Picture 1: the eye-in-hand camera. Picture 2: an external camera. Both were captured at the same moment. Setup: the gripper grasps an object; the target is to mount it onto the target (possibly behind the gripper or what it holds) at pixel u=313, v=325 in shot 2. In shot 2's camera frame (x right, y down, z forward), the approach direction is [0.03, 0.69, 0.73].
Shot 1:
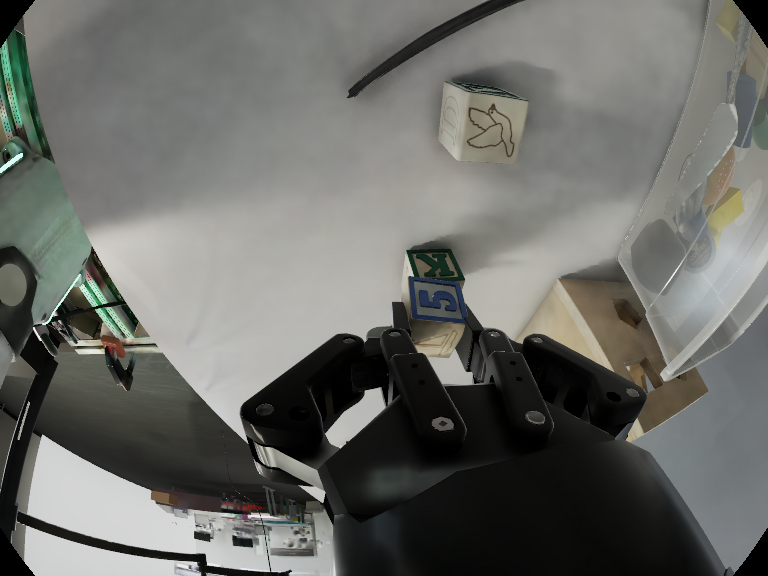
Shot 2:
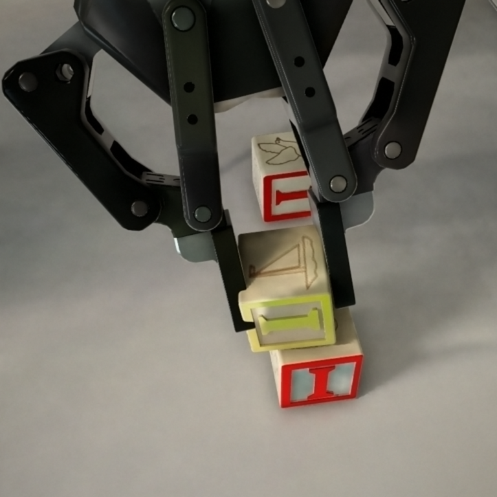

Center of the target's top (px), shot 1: (436, 300)
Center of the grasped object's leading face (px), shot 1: (426, 298)
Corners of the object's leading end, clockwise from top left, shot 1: (407, 275), (460, 282), (442, 318), (395, 312)
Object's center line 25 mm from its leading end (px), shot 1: (431, 334)
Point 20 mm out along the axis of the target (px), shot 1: (445, 327)
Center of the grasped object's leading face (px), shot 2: (291, 313)
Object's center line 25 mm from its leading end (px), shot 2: (283, 269)
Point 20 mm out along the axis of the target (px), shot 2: (316, 290)
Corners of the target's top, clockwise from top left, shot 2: (266, 297), (343, 287), (364, 355), (280, 366)
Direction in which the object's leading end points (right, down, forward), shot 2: [0.16, 0.66, 0.74]
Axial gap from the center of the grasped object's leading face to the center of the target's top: 2.3 mm
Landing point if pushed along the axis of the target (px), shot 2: (291, 317)
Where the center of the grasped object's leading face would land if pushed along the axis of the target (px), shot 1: (425, 295)
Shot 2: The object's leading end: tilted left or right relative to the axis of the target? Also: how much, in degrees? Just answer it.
Right, 7°
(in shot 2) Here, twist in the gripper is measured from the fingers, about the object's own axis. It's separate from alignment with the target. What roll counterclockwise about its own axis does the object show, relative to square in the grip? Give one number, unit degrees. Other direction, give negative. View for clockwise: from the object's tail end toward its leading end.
-8
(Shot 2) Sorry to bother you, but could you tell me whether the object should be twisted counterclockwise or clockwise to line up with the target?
Counterclockwise
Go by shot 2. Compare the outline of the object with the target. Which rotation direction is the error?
Clockwise
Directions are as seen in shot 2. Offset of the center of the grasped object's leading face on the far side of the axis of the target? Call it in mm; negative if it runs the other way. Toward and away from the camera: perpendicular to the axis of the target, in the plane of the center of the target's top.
3.1
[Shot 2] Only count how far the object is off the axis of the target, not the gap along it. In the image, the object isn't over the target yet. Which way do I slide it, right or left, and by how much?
Right, 8.5 mm
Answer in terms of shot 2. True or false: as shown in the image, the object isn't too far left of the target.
False
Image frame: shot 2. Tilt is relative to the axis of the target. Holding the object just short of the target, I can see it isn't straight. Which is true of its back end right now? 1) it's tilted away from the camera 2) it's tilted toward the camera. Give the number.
2
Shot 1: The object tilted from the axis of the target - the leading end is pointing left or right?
Right
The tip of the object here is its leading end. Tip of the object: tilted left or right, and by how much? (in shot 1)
Right by 7°
